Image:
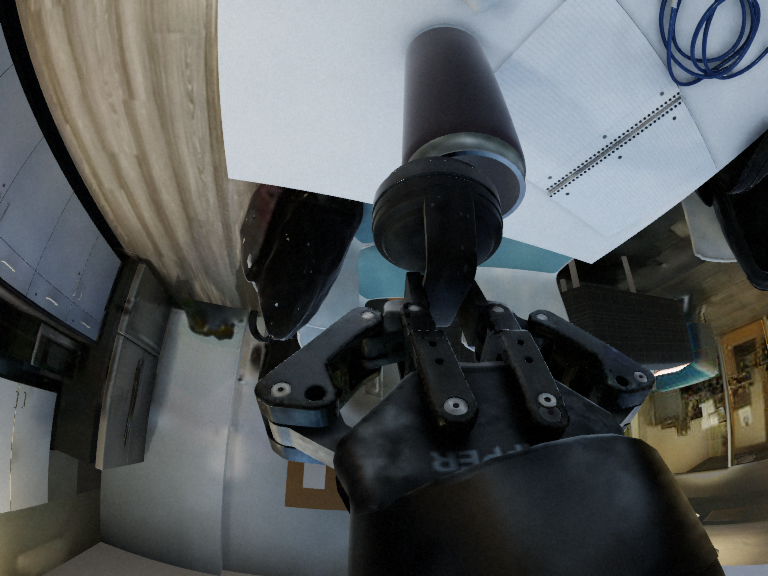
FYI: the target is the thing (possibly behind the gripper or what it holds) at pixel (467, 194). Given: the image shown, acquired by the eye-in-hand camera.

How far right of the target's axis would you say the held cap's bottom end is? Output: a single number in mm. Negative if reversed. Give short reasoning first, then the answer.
Leading end at (436, 199), target at (467, 194)
Gap along the axis ≈ 7.1 mm
Pushed straight in, it lands at (435, 191)
Its miss has a component of 30.9 px left
Scale that way ≈ 1.55 px/mm
Offset = 30.9 / 1.55 = 19.9 mm
Final answer: -19.9

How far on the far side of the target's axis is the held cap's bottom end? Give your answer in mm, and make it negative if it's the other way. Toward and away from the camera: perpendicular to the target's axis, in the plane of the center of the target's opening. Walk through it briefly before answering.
Leading end at (436, 199), target at (467, 194)
Gap along the axis ≈ 7.1 mm
Pushed straight in, it lands at (435, 191)
Its miss has a component of 5.6 px towards the camera
Scale that way ≈ 1.03 px/mm
Offset = 5.6 / 1.03 = 5.4 mm
Final answer: -5.4

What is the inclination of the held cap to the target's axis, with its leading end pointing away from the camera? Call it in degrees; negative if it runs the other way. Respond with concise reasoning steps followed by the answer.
Leading end at (436, 199)
50 mm back along its center line: (439, 266)
If it were straight, that would be at (438, 269)
The difference has a component of 2.9 px towards the camera
At about 0.9 px/mm, that's 2.9 / 0.9 = 3.2 mm
Its back end leans asin(3.2 / 50) = 4° that way, so its leading end points away from the camera
Final answer: 4
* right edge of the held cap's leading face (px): (491, 196)
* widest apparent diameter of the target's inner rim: 107 px
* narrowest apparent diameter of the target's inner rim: 71 px
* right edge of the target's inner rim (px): (520, 192)
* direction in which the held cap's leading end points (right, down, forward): [0.06, -0.87, 0.48]
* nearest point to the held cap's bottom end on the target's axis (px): (468, 203)
